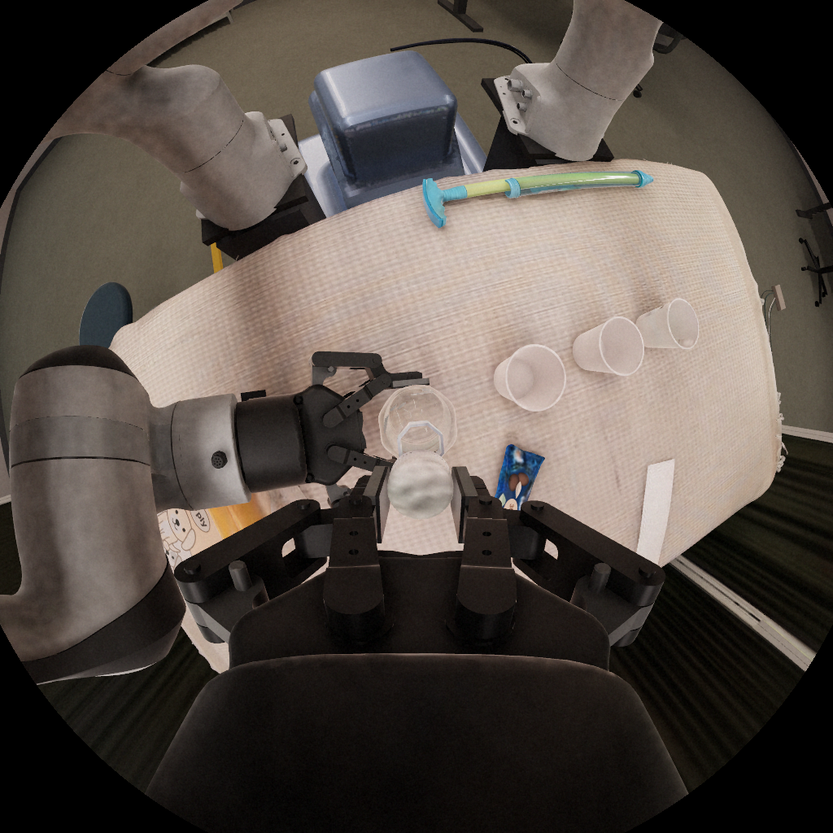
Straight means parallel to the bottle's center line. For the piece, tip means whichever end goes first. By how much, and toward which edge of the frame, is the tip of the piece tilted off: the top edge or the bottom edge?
5° toward the top edge
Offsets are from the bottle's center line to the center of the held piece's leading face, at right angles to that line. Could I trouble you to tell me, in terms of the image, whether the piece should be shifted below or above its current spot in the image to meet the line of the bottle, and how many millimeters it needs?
Above, 15 mm
